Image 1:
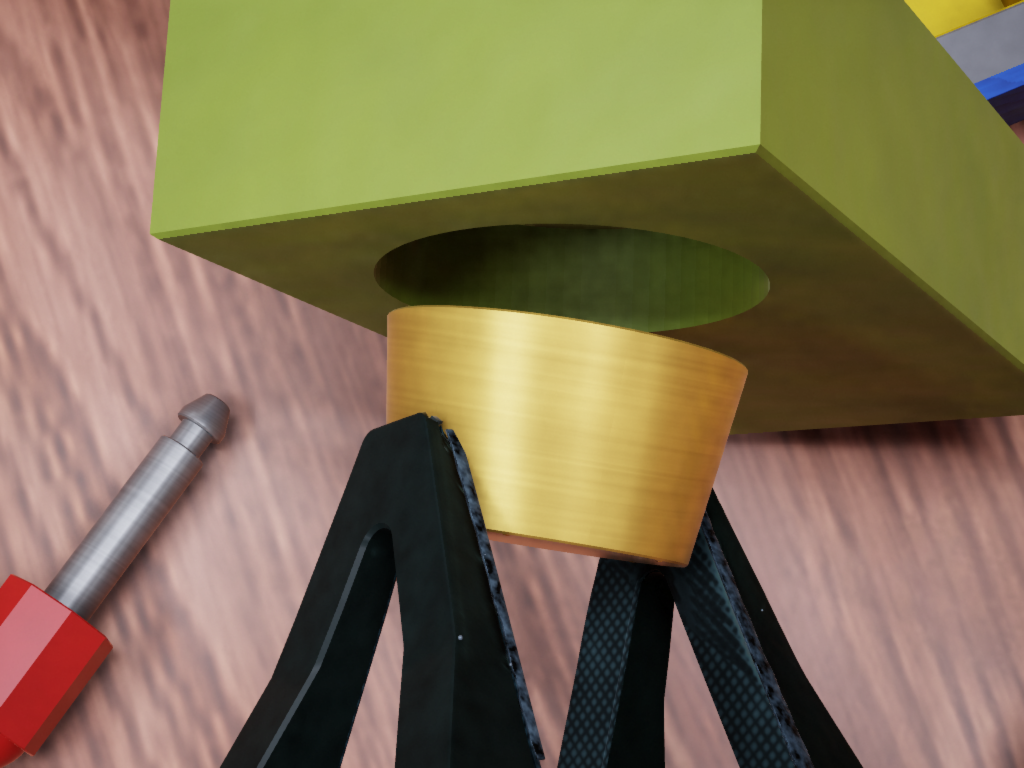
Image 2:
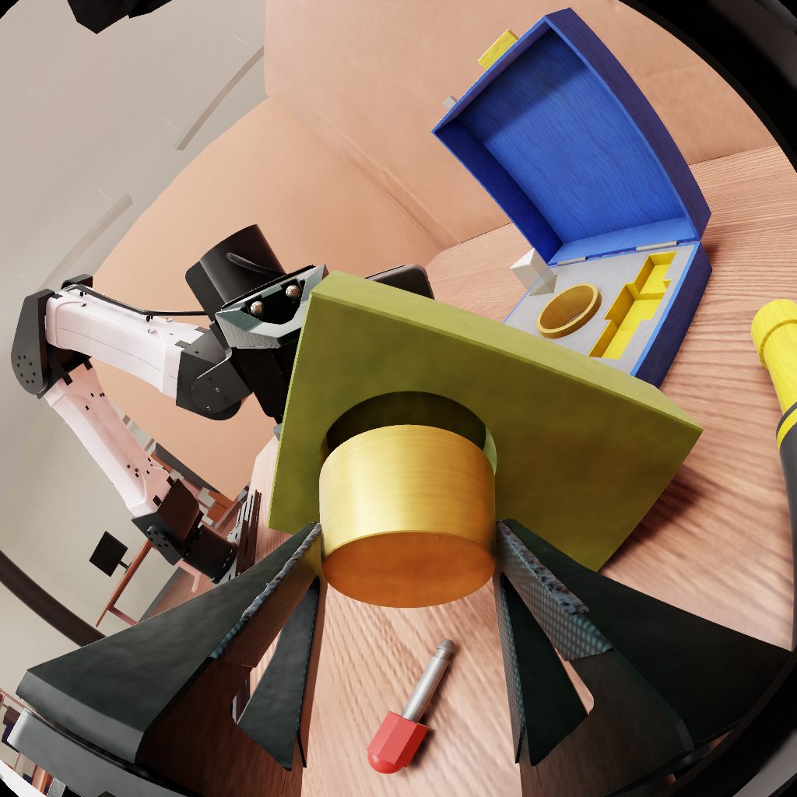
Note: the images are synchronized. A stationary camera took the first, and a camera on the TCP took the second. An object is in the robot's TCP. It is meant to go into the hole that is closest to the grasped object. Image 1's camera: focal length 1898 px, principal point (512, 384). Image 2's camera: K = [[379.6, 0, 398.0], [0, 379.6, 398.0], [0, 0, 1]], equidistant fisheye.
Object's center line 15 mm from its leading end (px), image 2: (407, 533)
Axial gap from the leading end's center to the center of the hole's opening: 9 mm

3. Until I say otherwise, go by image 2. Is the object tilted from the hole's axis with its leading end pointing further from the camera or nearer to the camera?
Nearer

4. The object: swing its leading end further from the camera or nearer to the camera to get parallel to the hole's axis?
Further
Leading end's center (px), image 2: (407, 490)
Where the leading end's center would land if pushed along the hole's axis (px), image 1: (569, 283)
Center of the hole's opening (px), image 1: (571, 284)
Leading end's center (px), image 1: (567, 343)
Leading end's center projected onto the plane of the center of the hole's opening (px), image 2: (406, 471)

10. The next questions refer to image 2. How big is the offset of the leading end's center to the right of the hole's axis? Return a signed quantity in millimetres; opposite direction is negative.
0
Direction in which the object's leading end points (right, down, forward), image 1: [0.16, -0.98, 0.11]
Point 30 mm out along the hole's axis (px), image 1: (563, 495)

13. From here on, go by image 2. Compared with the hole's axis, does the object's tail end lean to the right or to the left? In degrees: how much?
1 deg left
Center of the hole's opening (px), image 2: (407, 472)
